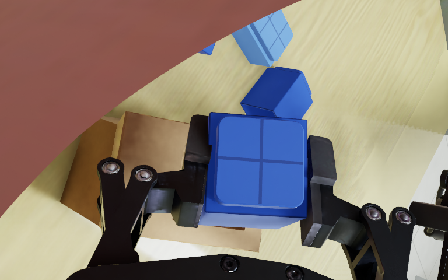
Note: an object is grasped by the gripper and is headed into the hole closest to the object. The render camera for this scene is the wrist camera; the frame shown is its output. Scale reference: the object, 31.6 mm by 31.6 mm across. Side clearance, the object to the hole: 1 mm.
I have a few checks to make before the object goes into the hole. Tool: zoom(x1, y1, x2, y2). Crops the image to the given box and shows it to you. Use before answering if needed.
zoom(170, 60, 390, 280)
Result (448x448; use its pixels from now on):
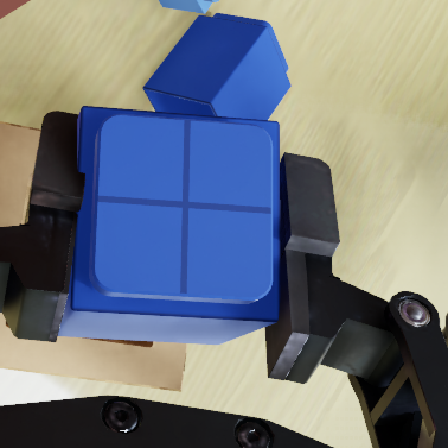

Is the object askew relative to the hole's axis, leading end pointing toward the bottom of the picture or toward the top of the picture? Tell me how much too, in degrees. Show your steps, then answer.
Leading end at (140, 255)
30 mm back along its center line: (169, 223)
If it were straight, that would be at (200, 252)
The difference has a component of 30.5 px toward the top of the picture
At about 6.33 px/mm, that's 30.5 / 6.33 = 4.8 mm
Its back end leans asin(4.8 / 30) = 9° that way, so its leading end points toward the bottom of the picture
Answer: 9° down

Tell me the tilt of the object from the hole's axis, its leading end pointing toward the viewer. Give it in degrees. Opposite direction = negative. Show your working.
Leading end at (140, 255)
30 mm back along its center line: (169, 223)
If it were straight, that would be at (200, 252)
The difference has a component of 28.0 px toward the viewer
At about 5.88 px/mm, that's 28.0 / 5.88 = 4.8 mm
Its back end leans asin(4.8 / 30) = 9° that way, so its leading end points away from the viewer
Answer: -9

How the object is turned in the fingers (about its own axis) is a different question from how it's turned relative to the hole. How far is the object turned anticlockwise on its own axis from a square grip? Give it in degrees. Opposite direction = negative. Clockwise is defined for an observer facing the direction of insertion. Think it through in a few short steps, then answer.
Across its leading end, its midline runs from (56, 250) to (222, 260)
Square in the fingers, that would run from (57, 241) to (222, 269)
So it's rolled about 6° anticlockwise
Answer: 6

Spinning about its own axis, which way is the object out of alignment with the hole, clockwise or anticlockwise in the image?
It's out anticlockwise.

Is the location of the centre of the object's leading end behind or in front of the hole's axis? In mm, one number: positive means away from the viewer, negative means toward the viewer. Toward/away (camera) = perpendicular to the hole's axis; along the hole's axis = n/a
0.0

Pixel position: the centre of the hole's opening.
(91, 260)

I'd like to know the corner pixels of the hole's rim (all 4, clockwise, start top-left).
(29, 172), (172, 198), (152, 348), (4, 327)

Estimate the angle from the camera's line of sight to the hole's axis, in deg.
16

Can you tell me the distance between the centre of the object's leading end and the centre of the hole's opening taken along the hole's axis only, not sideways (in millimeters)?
33.6

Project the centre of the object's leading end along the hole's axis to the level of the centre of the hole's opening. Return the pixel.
(91, 258)
